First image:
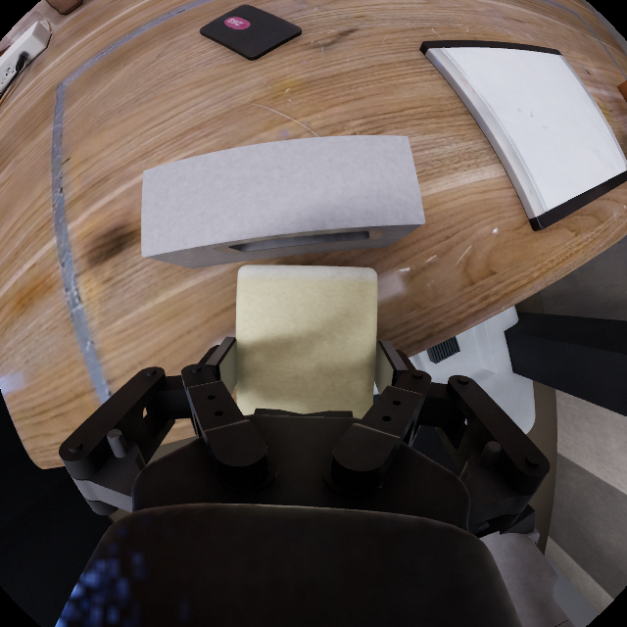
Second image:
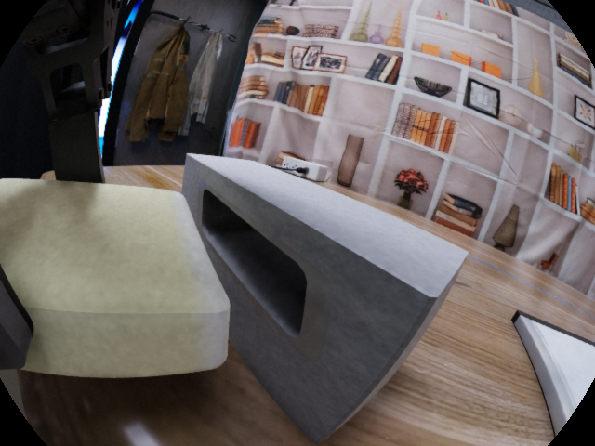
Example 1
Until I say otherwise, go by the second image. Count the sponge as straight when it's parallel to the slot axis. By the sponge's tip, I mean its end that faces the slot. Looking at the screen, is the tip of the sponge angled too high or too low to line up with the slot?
Too low
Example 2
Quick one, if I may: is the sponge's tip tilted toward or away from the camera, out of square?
Toward
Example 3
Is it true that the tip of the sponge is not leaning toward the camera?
No
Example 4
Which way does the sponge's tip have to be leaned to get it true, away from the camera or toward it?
Away
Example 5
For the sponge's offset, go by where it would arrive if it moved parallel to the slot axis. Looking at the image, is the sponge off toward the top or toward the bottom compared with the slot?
It's off toward the bottom of the image.
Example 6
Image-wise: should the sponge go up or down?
Up
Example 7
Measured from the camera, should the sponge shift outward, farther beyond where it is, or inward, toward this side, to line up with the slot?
Outward
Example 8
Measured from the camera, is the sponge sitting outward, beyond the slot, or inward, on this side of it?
Inward
